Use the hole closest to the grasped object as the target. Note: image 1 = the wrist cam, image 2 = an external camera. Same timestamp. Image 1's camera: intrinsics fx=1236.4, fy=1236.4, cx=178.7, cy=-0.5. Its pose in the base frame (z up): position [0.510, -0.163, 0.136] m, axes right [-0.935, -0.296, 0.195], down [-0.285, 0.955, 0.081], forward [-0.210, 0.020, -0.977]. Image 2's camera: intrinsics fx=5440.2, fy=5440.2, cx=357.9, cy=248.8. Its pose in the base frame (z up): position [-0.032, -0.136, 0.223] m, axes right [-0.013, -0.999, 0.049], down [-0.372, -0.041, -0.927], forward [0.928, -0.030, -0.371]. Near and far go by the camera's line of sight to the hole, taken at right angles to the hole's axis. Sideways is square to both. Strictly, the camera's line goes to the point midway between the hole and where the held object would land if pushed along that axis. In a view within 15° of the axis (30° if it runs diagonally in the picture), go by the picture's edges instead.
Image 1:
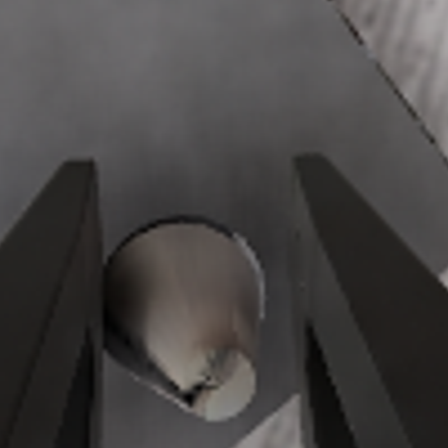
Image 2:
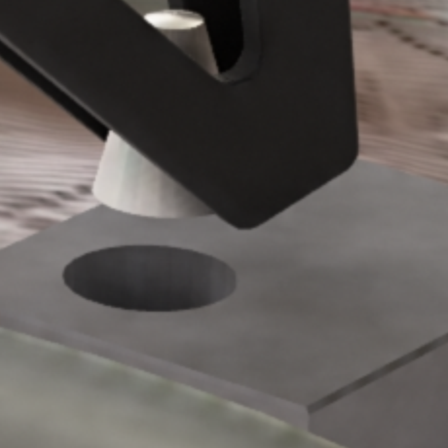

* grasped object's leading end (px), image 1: (178, 305)
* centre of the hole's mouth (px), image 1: (180, 301)
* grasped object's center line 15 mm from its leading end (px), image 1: (212, 369)
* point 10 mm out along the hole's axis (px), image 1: (201, 335)
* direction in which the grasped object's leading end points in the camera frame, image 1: [-0.19, -0.11, 0.97]
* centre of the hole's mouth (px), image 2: (150, 277)
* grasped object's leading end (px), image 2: (171, 191)
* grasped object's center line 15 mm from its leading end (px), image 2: (172, 51)
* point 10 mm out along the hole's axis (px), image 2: (154, 185)
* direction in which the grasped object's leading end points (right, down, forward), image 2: [-0.02, 0.93, 0.38]
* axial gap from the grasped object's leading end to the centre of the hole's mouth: 8.4 mm
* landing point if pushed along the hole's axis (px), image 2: (168, 268)
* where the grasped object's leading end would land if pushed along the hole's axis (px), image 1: (162, 278)

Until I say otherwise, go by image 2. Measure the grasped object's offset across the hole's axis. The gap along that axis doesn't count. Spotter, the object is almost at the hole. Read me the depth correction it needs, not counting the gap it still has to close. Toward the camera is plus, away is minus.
+2.5 mm

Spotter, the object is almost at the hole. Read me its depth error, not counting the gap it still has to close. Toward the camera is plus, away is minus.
-2.5 mm

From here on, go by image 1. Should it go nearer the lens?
No

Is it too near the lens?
Yes

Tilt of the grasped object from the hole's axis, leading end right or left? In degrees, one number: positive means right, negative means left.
1

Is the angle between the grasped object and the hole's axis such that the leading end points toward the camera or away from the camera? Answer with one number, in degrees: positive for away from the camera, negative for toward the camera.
-2

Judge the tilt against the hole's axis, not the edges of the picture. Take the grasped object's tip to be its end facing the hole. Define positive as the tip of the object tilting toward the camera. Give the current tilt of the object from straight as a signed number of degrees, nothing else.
2
